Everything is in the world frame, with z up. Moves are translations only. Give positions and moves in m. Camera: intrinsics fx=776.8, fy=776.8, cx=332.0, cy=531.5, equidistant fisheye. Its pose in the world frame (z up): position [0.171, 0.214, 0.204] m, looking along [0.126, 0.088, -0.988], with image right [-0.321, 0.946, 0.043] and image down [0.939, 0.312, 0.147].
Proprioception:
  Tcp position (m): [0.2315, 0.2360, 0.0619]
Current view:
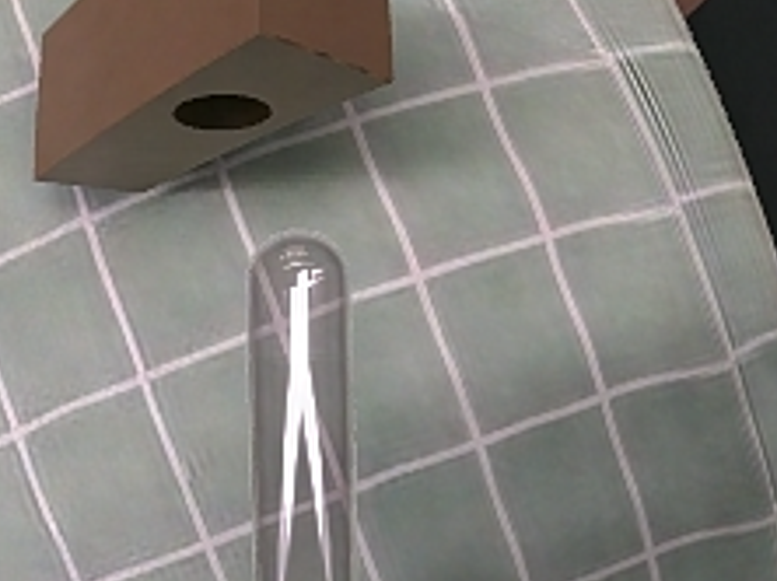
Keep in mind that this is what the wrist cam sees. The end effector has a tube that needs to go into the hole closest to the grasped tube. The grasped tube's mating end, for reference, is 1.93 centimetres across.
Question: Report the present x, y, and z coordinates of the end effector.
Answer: [0.2315, 0.2360, 0.0619]
